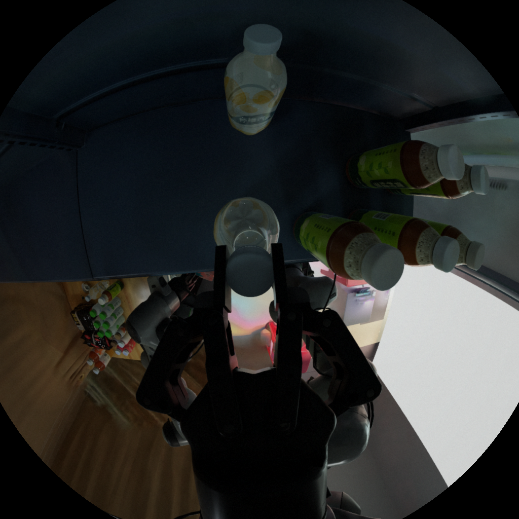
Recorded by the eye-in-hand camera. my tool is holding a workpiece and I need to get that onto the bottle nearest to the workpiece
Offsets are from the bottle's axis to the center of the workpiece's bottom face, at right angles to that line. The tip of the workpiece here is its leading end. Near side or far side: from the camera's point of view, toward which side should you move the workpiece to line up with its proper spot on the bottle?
Near side

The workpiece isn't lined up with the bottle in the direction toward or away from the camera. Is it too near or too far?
Too far

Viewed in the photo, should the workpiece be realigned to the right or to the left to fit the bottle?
Right

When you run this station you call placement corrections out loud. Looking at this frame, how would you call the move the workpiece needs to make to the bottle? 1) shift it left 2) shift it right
2

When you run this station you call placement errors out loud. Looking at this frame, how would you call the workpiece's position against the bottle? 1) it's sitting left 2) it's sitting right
1
